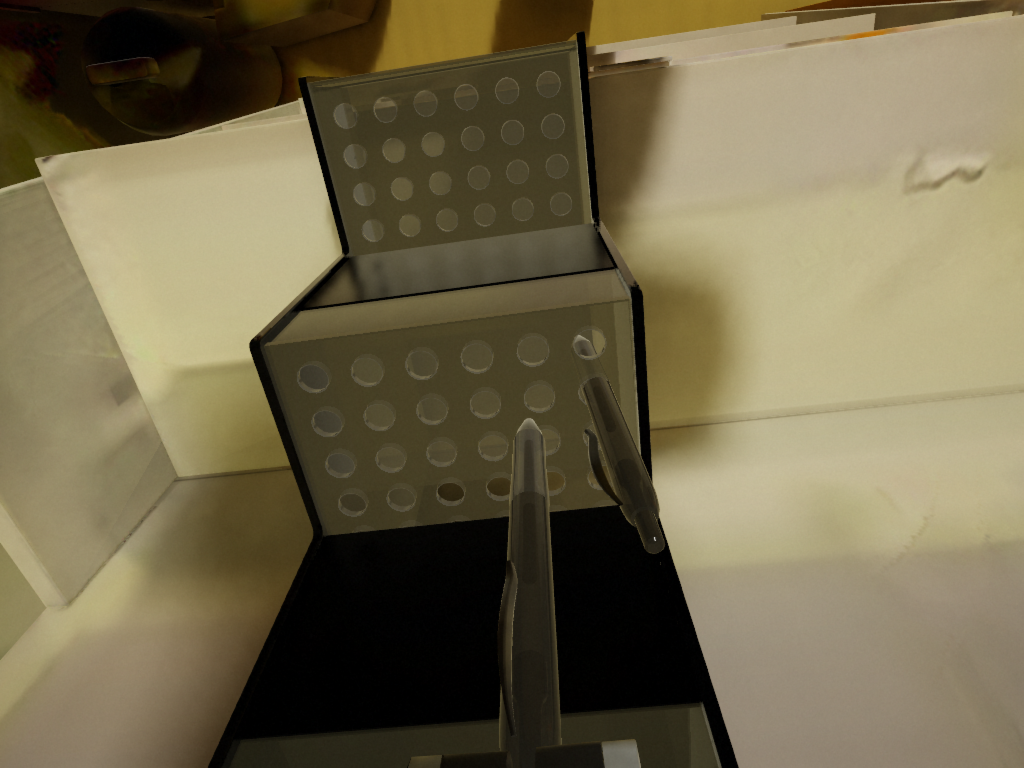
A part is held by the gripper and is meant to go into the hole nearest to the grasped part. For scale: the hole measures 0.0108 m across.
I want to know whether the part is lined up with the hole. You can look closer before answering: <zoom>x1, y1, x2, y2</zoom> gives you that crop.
<zoom>440, 350, 570, 480</zoom>
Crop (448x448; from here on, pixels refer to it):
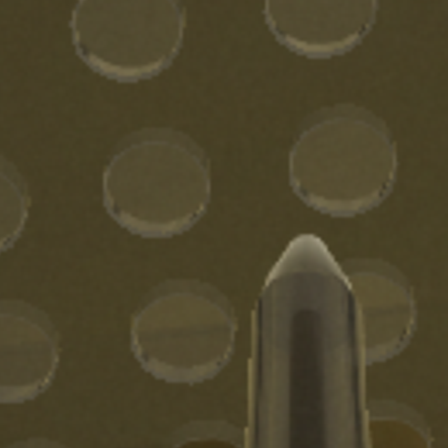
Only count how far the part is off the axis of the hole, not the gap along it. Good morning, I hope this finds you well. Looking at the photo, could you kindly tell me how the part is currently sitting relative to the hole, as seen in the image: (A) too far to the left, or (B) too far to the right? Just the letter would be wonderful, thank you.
A
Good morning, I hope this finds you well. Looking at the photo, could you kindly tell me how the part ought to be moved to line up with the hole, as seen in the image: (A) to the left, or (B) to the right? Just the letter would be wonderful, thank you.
B
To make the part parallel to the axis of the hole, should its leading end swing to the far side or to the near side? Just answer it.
near side
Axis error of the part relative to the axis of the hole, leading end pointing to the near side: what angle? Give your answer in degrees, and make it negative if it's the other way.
-6
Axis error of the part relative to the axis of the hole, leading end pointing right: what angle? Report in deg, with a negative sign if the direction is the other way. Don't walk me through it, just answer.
0
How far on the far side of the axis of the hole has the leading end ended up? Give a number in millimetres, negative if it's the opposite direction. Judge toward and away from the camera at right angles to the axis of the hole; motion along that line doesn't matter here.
1
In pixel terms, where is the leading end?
[307, 247]
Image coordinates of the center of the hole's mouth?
[342, 167]
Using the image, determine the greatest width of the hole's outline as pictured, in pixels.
101 px
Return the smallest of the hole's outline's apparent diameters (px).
88 px
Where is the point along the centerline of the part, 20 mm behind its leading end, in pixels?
[307, 338]
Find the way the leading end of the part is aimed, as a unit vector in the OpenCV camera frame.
[0.02, -0.36, 0.93]
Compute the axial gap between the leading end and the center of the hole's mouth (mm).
16 mm
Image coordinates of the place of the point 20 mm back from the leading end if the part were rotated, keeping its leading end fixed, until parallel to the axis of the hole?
[308, 356]
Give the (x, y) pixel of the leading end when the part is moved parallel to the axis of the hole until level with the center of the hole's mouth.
[305, 173]
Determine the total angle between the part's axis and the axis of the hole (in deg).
6 degrees
